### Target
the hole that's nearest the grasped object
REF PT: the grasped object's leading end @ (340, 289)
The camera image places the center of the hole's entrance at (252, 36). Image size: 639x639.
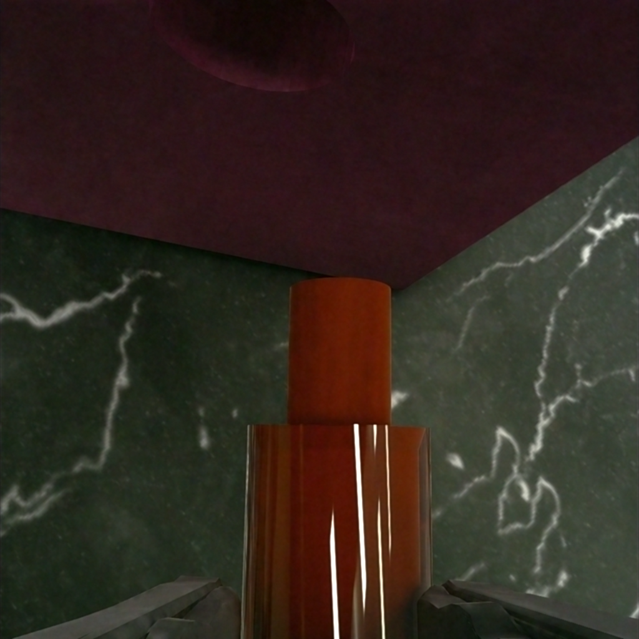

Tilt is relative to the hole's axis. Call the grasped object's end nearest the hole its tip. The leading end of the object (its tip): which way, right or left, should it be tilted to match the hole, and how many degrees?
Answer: Right, 8°
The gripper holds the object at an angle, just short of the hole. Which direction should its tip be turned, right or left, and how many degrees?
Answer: Right, 8 degrees
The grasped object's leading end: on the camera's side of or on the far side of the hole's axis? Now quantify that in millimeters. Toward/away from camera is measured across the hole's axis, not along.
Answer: Far side, 1 mm
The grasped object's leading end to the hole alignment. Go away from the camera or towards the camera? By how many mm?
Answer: Towards, 1 mm
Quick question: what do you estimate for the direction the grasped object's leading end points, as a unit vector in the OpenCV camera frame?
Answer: [0.02, -0.98, 0.18]
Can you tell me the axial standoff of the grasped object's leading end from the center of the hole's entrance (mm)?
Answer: 22 mm
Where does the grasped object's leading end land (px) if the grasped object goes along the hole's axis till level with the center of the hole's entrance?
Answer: (376, 65)
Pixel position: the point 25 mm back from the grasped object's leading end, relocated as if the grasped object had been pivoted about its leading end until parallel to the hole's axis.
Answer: (293, 580)
